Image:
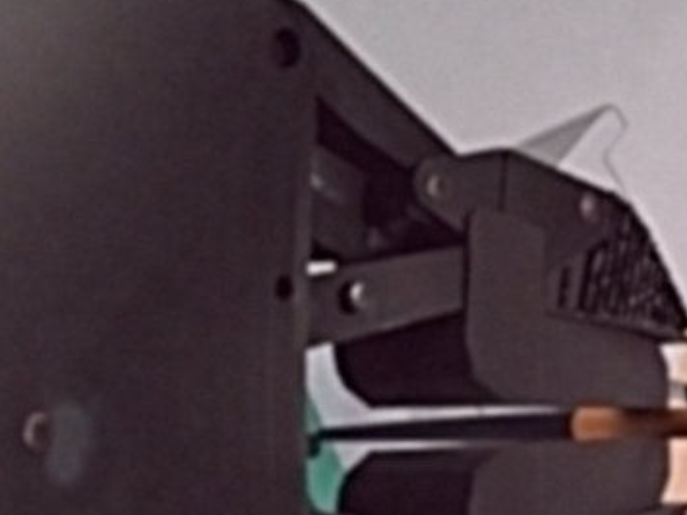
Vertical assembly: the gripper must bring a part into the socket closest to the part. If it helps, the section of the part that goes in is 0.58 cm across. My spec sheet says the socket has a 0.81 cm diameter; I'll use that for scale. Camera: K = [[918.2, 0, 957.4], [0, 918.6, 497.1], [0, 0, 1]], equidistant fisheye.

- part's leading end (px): (318, 435)
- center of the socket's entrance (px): (311, 445)
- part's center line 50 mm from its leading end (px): (417, 430)
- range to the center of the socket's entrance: 29.5 cm
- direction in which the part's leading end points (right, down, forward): [-0.95, -0.02, 0.30]
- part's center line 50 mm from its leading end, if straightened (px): (414, 409)
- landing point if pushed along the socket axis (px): (310, 437)

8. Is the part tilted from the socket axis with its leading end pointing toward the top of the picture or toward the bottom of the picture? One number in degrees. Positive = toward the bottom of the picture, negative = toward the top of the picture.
-6

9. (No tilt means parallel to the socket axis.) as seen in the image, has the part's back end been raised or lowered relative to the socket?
it's been lowered.
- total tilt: 6°
